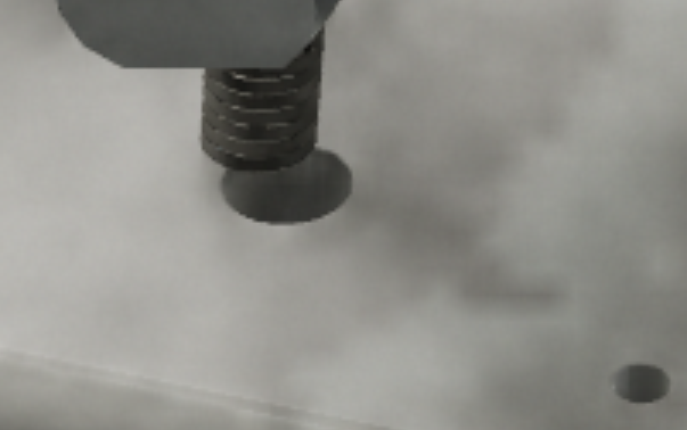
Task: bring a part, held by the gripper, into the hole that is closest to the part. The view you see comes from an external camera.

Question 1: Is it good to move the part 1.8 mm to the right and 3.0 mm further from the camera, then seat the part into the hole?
No. That move goes the wrong way. Tilt the part's back end 6 degrees to the left, pivoting on its bottom. Move the part 1.8 mm to the right and 3.0 mm nearer to the camera. Then guide it straight in.
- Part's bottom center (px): (258, 141)
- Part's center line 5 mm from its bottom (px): (261, 82)
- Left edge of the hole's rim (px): (222, 186)
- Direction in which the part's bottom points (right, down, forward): [-0.06, 0.86, 0.50]
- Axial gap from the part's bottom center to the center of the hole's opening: 1.4 mm
